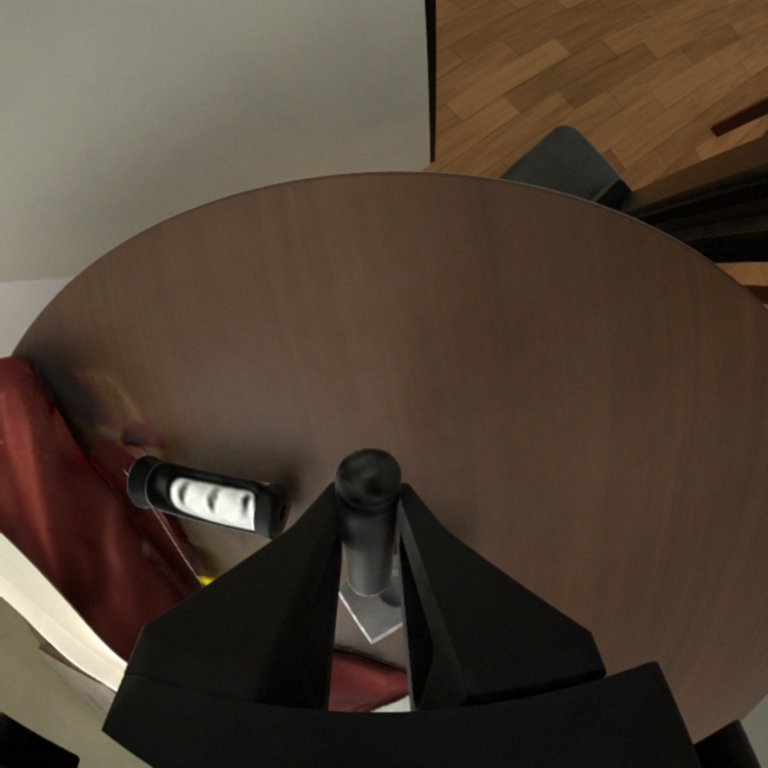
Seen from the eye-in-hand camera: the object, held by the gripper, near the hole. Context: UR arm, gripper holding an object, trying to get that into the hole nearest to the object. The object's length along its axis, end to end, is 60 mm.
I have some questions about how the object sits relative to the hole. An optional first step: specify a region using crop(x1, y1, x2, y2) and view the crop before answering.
crop(260, 430, 470, 640)
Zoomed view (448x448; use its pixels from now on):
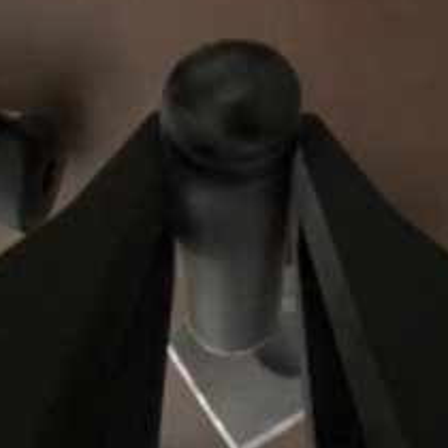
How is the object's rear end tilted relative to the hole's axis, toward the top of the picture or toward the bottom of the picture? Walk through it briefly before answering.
Leading end at (232, 322)
50 mm back along its center line: (227, 132)
If it were straight, that would be at (223, 221)
The difference has a component of 95.5 px toward the top of the picture
At about 7.36 px/mm, that's 95.5 / 7.36 = 13.0 mm
Its rear end leans asin(13.0 / 50) = 15° that way, so its leading end points toward the bottom of the picture
=> Up
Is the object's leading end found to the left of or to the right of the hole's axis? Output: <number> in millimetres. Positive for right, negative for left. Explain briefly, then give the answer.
Leading end at (232, 322), hole at (294, 337)
Gap along the axis ≈ 24.3 mm
Pushed straight in, it lands at (234, 350)
Its miss has a component of 60.0 px left
Scale that way ≈ 5.06 px/mm
Offset = 60.0 / 5.06 = 11.9 mm
=> -11.9
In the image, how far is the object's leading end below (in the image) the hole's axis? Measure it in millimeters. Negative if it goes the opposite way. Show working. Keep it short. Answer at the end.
Leading end at (232, 322), hole at (294, 337)
Gap along the axis ≈ 24.3 mm
Pushed straight in, it lands at (234, 350)
Its miss has a component of 14.1 px toward the bottom of the picture
Scale that way ≈ 4.7 px/mm
Offset = 14.1 / 4.7 = 3.0 mm
=> +3.0
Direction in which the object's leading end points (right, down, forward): [-0.02, 0.85, 0.52]
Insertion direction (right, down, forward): [-0.01, 0.69, 0.73]
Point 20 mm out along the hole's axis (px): (300, 312)
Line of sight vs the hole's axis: 13°
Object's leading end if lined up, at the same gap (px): (301, 306)
